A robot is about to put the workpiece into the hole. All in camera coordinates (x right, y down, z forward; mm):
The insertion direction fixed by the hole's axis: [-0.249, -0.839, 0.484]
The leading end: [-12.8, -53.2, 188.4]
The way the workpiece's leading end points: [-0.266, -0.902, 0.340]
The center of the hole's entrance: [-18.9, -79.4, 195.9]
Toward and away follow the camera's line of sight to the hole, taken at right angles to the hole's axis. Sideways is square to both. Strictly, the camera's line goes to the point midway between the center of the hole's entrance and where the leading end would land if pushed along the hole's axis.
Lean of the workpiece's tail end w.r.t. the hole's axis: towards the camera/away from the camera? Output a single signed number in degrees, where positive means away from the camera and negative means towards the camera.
9
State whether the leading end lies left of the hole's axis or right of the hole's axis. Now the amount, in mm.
left, 1.7 mm
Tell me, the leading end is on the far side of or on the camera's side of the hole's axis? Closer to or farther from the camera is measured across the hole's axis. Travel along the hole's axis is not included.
far side
